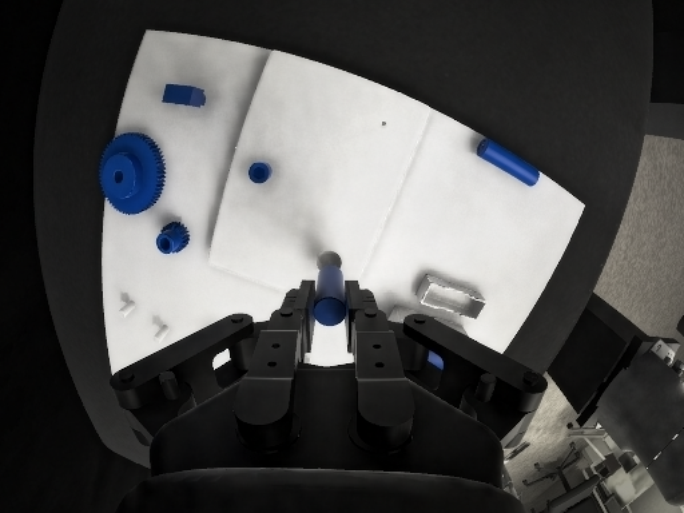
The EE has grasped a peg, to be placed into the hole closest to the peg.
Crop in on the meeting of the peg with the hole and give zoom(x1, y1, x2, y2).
zoom(280, 190, 420, 330)
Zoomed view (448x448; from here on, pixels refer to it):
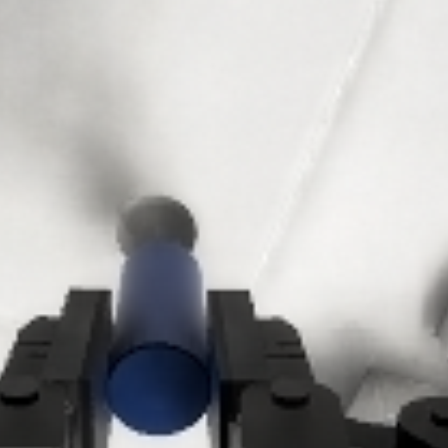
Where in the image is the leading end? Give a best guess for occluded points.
[161, 278]
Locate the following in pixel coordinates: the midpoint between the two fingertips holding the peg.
[158, 361]
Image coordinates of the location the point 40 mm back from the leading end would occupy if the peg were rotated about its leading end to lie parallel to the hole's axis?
[156, 383]
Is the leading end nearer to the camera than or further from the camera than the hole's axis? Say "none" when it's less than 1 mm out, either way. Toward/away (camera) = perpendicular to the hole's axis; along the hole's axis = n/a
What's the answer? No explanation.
Further
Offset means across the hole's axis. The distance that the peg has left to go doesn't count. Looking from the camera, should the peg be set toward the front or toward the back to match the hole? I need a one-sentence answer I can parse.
It should be set toward the front.
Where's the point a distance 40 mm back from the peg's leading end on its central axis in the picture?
[159, 366]
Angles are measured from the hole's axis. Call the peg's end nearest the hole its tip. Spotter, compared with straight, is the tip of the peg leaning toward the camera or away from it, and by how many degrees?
Away from the camera, 5°
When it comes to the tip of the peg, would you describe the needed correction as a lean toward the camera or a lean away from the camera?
Toward
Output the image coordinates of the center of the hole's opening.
[155, 233]
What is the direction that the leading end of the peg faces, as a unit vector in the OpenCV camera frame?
[-0.03, -0.29, 0.96]
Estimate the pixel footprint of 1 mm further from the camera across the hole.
4.4
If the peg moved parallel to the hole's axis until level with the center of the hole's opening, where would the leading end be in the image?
[162, 252]
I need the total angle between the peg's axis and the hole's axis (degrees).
5°
